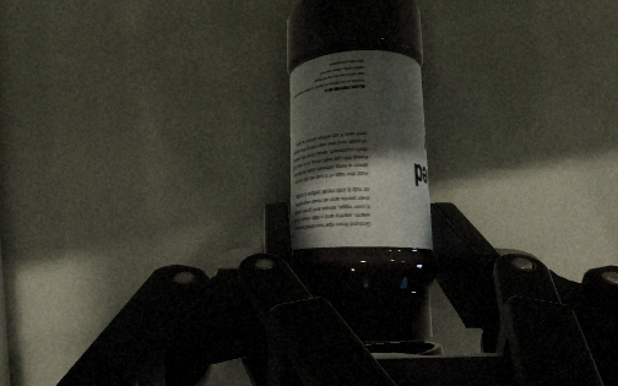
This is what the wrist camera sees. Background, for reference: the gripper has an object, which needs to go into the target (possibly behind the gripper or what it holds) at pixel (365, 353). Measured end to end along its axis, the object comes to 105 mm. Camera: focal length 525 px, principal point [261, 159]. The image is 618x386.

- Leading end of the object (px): [363, 333]
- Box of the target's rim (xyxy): [299, 342, 434, 366]
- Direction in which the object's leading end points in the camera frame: [-0.01, 0.97, -0.23]
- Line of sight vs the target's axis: 83°
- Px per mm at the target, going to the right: 3.4
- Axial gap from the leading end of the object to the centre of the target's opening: 5.7 mm
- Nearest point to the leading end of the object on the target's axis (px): [362, 333]
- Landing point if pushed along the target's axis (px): [367, 354]
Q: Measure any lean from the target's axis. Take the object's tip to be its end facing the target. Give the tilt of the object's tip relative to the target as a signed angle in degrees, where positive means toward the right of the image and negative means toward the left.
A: -8°
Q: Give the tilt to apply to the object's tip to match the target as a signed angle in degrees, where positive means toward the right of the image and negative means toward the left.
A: +8°
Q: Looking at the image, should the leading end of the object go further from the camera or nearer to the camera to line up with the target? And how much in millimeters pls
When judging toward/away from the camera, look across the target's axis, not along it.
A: Can't tell exactly from this view: probably between 9.0 mm nearer and 4.0 mm further. A closer look or another angle would help.
